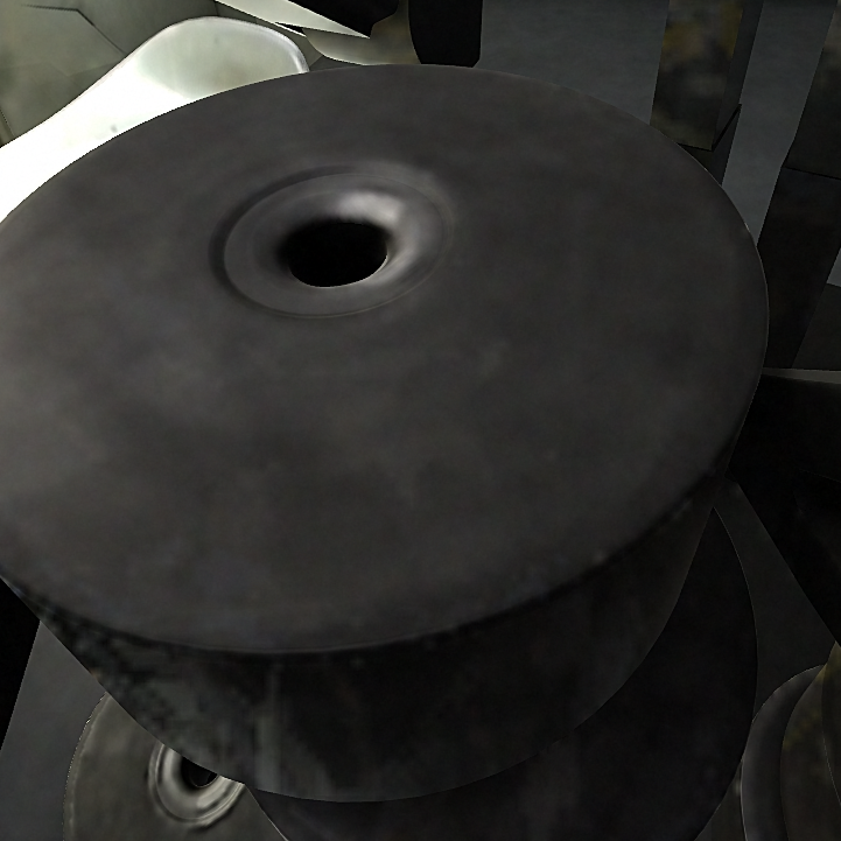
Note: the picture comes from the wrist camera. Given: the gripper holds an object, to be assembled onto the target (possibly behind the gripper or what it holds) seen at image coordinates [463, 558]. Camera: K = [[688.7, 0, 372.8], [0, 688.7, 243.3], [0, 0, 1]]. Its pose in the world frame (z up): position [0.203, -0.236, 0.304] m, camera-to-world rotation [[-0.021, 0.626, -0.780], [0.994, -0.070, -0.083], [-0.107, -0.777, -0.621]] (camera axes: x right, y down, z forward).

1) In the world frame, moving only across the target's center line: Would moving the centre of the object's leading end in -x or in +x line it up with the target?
+x
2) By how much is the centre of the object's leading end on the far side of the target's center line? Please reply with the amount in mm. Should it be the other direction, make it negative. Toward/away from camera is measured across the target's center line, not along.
7.0
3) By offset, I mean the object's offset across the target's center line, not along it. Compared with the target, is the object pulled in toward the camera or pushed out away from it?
Pushed out
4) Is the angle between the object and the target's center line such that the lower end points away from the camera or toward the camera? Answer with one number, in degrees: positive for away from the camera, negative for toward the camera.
0
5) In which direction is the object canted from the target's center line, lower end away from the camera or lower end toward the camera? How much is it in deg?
0°
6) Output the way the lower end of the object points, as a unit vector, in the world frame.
[0.00, 0.00, -1.00]
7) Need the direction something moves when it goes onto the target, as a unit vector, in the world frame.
[0.00, 0.00, -1.00]
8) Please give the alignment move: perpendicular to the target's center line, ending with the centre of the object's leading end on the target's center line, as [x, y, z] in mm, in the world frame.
[5.9, 13.9, 0.0]
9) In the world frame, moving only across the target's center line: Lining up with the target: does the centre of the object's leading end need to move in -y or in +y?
+y
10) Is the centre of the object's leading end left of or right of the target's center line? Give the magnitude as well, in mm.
left, 13.4 mm
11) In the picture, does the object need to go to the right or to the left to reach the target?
It needs to go to the right.
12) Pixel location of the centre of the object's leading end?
(368, 426)
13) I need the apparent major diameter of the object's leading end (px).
639 px
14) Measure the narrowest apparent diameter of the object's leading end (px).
556 px
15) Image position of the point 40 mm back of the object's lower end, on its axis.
(333, 233)
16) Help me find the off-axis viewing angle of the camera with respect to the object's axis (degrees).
37°
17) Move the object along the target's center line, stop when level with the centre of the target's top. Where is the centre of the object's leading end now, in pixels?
(387, 530)
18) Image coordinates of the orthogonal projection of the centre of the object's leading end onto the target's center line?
(457, 454)
